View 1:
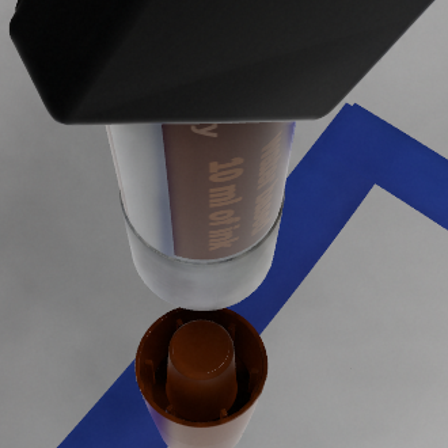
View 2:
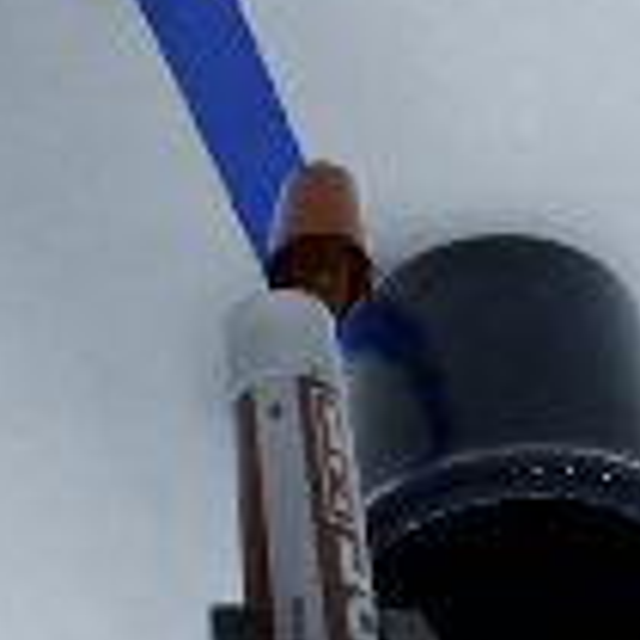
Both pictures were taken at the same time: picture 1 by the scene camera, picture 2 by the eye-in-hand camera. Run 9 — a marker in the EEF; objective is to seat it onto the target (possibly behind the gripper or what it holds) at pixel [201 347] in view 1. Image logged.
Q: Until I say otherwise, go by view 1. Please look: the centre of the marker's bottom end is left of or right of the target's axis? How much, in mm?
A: 0.4 mm right
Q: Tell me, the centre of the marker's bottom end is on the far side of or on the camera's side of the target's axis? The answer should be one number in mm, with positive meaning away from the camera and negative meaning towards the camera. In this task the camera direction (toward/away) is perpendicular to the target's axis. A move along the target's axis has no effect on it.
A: 8.2
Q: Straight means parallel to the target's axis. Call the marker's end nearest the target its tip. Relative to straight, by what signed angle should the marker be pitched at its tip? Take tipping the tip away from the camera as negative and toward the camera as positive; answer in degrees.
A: +9°
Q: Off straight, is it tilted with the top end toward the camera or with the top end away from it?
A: Top toward
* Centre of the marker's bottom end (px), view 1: [202, 243]
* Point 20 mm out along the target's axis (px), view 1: [200, 275]
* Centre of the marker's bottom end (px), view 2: [277, 328]
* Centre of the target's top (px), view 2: [319, 297]
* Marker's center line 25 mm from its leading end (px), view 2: [292, 456]
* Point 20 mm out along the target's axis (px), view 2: [317, 382]
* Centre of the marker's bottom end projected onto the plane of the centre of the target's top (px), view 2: [279, 274]
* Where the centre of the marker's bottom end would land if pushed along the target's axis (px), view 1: [203, 292]
